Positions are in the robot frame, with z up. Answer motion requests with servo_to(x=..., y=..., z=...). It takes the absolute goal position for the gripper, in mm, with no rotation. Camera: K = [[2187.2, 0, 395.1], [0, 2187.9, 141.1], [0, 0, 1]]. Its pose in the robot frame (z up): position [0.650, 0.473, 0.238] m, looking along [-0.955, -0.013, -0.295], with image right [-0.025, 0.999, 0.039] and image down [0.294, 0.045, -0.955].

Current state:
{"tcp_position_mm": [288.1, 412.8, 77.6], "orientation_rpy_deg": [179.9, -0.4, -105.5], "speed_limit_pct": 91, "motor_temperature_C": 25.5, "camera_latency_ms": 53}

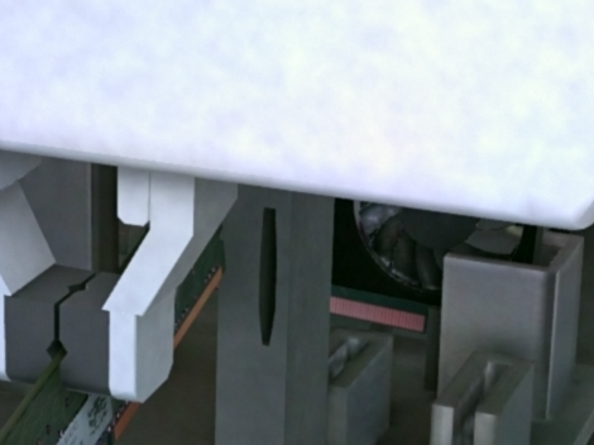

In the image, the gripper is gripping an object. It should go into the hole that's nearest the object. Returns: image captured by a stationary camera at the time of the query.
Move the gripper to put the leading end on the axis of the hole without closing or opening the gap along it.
servo_to(x=290.0, y=419.3, z=59.1)
